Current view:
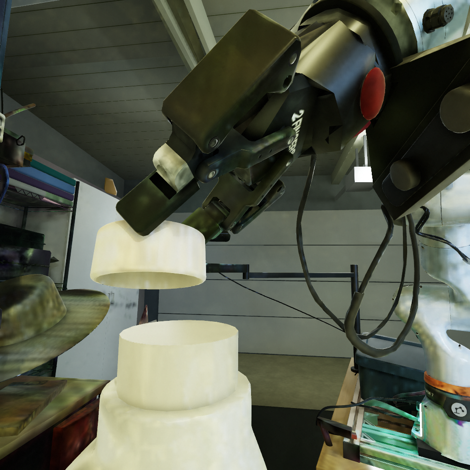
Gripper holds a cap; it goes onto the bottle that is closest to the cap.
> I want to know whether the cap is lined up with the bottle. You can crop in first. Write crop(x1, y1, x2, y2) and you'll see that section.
crop(20, 150, 280, 410)
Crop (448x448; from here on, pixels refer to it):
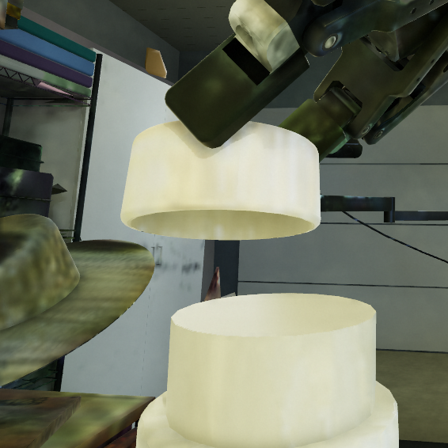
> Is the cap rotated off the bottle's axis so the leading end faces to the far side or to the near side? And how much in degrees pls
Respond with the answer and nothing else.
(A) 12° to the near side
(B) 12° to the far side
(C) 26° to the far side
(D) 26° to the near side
A
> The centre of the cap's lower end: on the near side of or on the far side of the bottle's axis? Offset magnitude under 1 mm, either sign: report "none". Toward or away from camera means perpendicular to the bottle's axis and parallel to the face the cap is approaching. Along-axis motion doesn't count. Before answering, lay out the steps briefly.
Leading end at (225, 227), bottle at (277, 310)
Gap along the axis ≈ 22.0 mm
Pushed straight on, it lands at (222, 296)
Its miss has a component of 15.7 px to the far side
Scale that way ≈ 0.66 px/mm
Offset = 15.7 / 0.66 = 23.8 mm
Answer: far side
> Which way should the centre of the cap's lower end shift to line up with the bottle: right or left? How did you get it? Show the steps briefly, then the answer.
Leading end at (225, 227), bottle at (277, 310)
Gap along the axis ≈ 22.0 mm
Pushed straight on, it lands at (222, 296)
Its miss has a component of 55.3 px left
Scale that way ≈ 3.43 px/mm
Offset = 55.3 / 3.43 = 16.1 mm
Answer: right
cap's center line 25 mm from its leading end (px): (229, 154)
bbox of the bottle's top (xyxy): [171, 293, 374, 337]
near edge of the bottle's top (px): (283, 336)
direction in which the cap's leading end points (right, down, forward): [0.03, 0.95, -0.32]
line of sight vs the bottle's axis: 78°
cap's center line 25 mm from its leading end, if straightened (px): (228, 151)
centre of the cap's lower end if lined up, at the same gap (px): (279, 231)
